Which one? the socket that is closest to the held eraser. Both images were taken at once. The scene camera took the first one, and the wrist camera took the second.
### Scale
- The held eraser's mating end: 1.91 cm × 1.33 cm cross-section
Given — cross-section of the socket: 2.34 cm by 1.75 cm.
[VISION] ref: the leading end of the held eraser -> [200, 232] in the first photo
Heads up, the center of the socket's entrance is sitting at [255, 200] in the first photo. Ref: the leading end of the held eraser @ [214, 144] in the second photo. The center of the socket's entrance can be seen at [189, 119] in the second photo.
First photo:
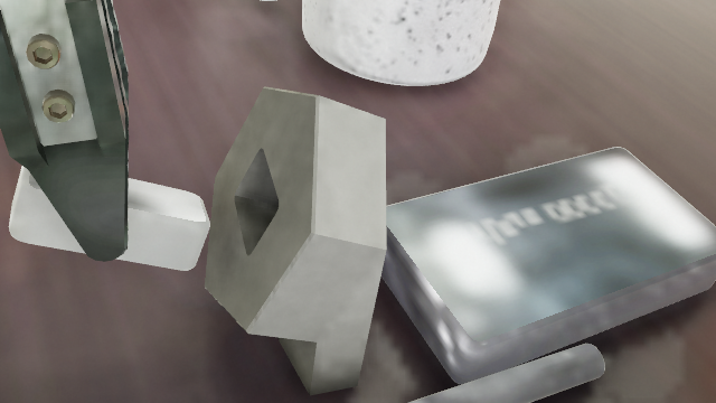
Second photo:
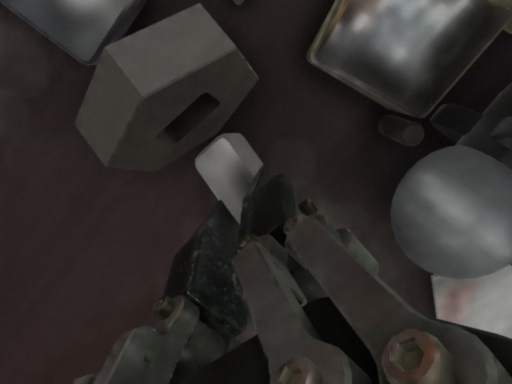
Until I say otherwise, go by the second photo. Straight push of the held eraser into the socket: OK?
Not yet. Tilt the held eraser's tail end 3° right and 3° towards the camera, pivoting on its leading end. Roll it 14° clockwise, as seen from its tail end. Move the held eraser 2 mm left and 14 mm towards the camera. Then slide it straight in.
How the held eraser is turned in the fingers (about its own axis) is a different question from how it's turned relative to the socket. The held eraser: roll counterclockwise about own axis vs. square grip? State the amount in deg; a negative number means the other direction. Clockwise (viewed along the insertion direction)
6
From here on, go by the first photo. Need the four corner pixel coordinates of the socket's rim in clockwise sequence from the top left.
[262, 144], [280, 206], [247, 259], [233, 195]
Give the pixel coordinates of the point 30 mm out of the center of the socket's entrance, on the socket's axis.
[132, 170]
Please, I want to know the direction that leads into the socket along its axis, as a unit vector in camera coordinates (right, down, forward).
[0.82, 0.22, 0.53]
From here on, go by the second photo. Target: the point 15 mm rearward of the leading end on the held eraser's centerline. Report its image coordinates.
[237, 175]
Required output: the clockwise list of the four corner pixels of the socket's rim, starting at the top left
[153, 138], [205, 90], [221, 103], [175, 144]
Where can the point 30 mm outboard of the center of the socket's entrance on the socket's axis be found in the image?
[241, 186]
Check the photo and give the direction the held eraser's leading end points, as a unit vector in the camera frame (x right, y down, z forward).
[-0.58, -0.81, 0.08]
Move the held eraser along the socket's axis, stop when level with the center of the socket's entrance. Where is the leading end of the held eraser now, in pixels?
[201, 128]
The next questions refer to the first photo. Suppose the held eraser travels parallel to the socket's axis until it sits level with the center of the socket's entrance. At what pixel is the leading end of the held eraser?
[230, 238]
